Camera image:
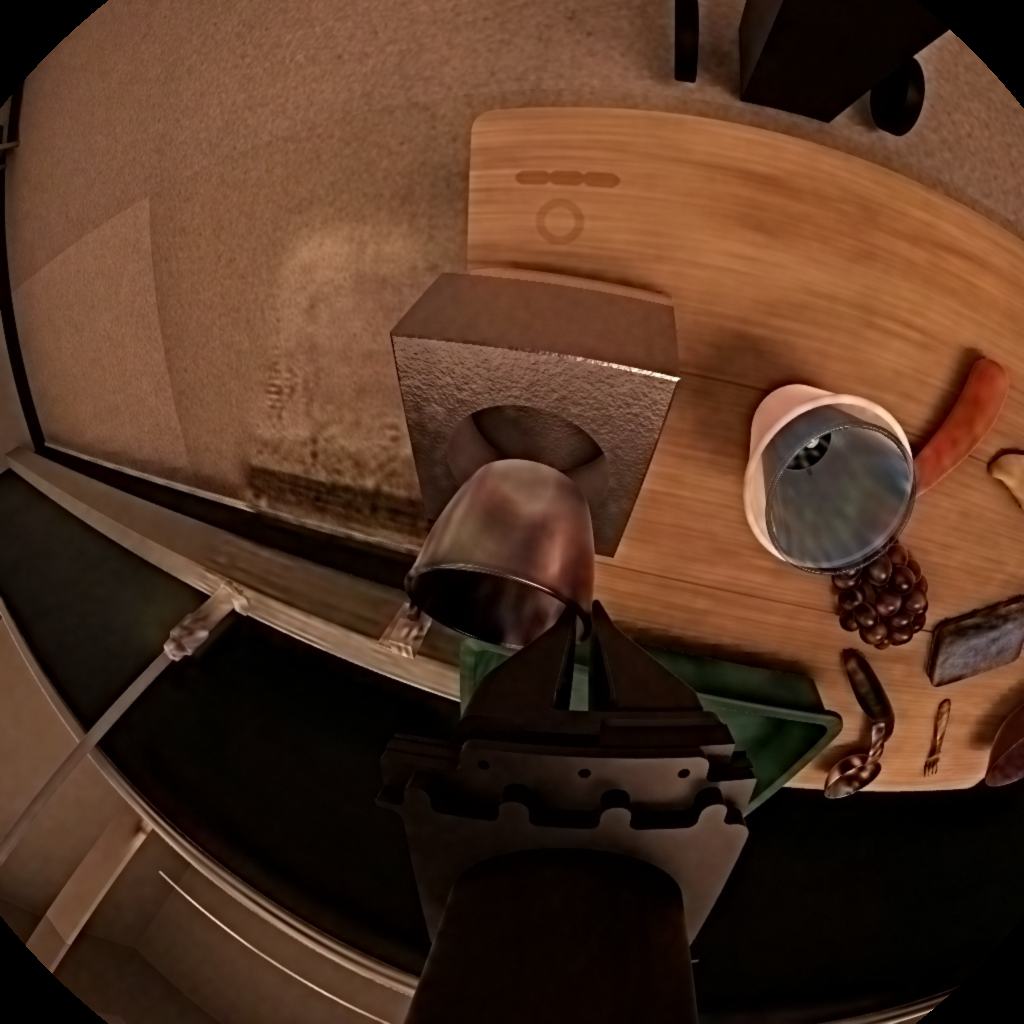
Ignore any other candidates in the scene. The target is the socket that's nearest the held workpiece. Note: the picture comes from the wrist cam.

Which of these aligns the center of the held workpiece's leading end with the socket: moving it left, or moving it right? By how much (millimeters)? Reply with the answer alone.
Left, 4.2 mm
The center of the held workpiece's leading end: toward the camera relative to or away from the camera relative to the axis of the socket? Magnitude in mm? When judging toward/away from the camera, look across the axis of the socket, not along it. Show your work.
Leading end at (528, 497), socket at (526, 470)
Gap along the axis ≈ 5.1 mm
Pushed straight in, it lands at (530, 489)
Its miss has a component of 16.5 px away from the camera
Scale that way ≈ 1.45 px/mm
Offset = 16.5 / 1.45 = 11.4 mm
Final answer: Away, 11.4 mm
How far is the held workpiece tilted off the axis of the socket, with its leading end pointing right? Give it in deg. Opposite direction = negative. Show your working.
Leading end at (528, 497)
50 mm back along its center line: (500, 598)
If it were straight, that would be at (500, 597)
The difference has a component of 0.1 px left
At about 2.6 px/mm, that's 0.1 / 2.6 = 0.0 mm
Its back end leans asin(0.0 / 50) = 0° that way
Final answer: 0
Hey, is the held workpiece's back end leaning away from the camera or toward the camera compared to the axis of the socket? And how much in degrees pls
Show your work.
Leading end at (528, 497)
50 mm back along its center line: (500, 598)
If it were straight, that would be at (500, 597)
The difference has a component of 1.0 px away from the camera
At about 1.06 px/mm, that's 1.0 / 1.06 = 0.9 mm
Its back end leans asin(0.9 / 50) = 1° that way, so its leading end points toward the camera
Final answer: Away, 1 degree
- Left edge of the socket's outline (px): (446, 448)
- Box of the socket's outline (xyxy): [446, 404, 610, 521]
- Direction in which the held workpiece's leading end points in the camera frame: [0.24, -0.79, 0.56]
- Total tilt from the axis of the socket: 1 degree
